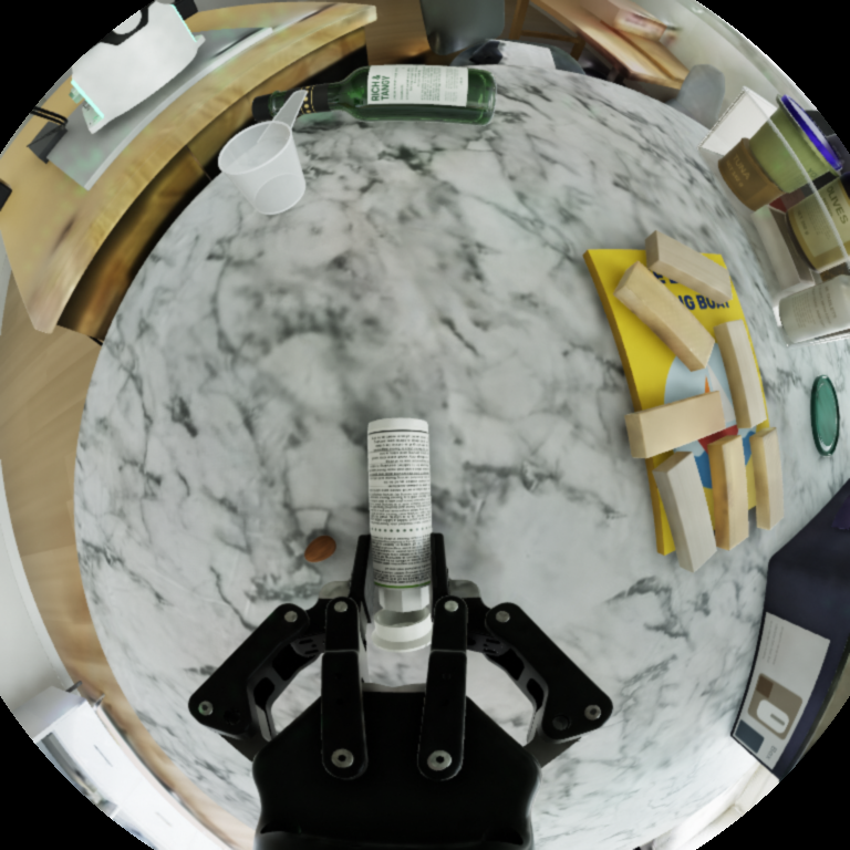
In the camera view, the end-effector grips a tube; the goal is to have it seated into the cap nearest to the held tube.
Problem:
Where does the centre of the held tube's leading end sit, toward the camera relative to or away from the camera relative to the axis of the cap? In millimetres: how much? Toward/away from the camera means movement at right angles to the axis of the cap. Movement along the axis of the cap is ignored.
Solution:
toward, 9 mm
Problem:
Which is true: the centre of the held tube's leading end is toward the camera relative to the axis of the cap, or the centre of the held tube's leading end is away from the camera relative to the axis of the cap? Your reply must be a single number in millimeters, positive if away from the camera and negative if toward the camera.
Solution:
-9
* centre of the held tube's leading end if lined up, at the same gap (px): (399, 597)
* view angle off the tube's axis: 70°
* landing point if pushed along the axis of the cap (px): (406, 621)
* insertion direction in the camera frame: [0.11, 0.99, -0.08]
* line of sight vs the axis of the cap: 64°
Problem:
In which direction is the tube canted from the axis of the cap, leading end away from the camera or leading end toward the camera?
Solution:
toward
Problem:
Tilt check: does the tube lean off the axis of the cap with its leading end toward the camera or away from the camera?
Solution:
toward
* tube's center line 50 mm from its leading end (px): (400, 503)
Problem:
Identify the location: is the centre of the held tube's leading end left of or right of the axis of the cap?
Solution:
right
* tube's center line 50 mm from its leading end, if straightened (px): (391, 504)
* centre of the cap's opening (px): (401, 614)
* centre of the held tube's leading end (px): (404, 603)
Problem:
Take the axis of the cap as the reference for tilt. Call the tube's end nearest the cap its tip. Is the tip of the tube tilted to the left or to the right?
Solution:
The tip is tilted to the left.
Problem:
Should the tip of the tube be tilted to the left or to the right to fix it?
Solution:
The tip should be tilted to the right.
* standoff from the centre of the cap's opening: 10 mm
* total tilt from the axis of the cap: 6°
